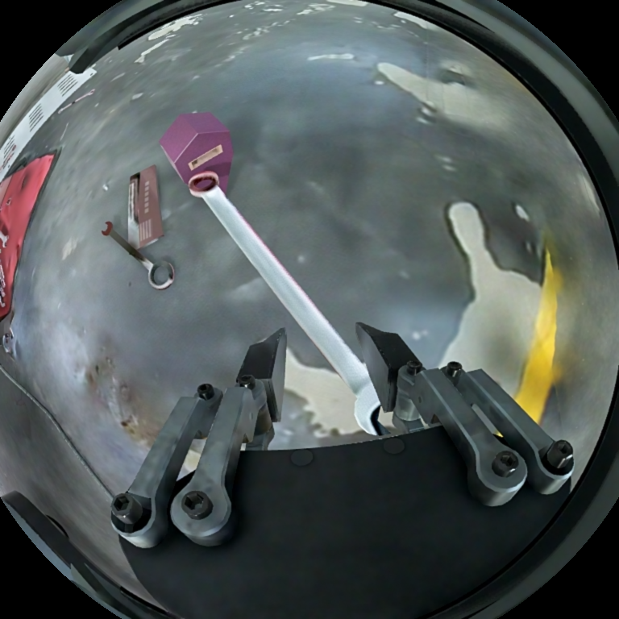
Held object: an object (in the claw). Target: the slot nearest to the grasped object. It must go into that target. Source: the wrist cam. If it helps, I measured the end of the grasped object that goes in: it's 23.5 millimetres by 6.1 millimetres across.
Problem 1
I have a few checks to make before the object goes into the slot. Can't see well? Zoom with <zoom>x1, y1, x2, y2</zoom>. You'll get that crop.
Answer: <zoom>120, 110, 280, 270</zoom>
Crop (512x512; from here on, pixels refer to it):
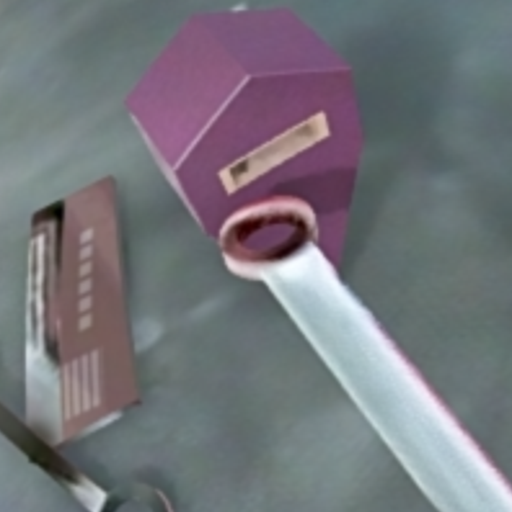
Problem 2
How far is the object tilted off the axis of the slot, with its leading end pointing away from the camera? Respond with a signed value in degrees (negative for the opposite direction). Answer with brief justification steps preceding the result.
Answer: Leading end at [250, 212]
50 mm back along its center line: [342, 328]
If it were straight, that would be at [352, 345]
The difference has a component of 17.0 px closer to the camera
At about 2.17 px/mm, that's 17.0 / 2.17 = 7.8 mm
Its rear end leans asin(7.8 / 50) = 9° that way, so its leading end points farther from the camera
=> 9
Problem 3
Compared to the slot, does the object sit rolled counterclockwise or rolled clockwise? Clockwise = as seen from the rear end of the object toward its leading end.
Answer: clockwise
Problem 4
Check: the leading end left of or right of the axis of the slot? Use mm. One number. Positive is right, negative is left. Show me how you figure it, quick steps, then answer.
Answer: Leading end at [250, 212], slot at [275, 152]
Gap along the axis ≈ 12.0 mm
Pushed straight in, it lands at [229, 186]
Its miss has a component of 56.8 px left
Scale that way ≈ 3.99 px/mm
Offset = 56.8 / 3.99 = 14.2 mm
=> -14.2
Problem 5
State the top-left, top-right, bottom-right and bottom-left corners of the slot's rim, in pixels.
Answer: [228, 169], [315, 117], [320, 137], [236, 187]
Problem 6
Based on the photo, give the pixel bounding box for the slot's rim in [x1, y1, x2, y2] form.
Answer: [228, 117, 320, 187]
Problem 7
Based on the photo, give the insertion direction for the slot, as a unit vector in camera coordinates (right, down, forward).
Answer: [-0.62, -0.79, 0.01]
